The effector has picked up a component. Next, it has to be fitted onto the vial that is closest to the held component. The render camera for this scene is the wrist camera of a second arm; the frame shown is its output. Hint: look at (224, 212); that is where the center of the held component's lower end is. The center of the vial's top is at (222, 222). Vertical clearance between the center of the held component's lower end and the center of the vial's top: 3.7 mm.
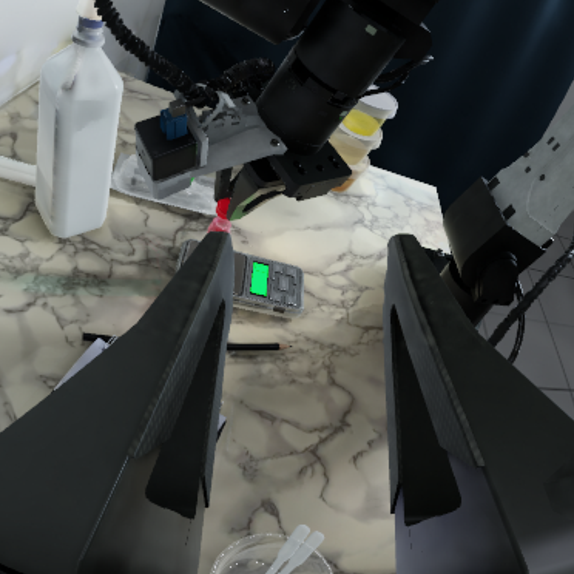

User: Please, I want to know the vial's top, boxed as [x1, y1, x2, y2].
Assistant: [212, 215, 231, 229]
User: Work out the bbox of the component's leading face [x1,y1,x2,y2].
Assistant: [215, 204, 233, 220]
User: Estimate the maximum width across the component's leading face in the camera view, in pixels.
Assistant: 19 px
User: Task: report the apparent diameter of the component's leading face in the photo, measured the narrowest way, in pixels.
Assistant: 14 px
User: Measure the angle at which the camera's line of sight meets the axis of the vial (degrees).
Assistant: 48 degrees
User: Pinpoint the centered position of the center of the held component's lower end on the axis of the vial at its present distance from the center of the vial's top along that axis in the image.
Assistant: (223, 219)
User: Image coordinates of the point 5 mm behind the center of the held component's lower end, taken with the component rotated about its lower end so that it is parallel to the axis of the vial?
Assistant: (225, 207)
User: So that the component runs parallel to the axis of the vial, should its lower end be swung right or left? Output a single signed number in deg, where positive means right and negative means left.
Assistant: 9
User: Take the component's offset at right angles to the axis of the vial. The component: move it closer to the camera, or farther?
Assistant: Closer
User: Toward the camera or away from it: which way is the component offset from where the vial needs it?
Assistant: Away
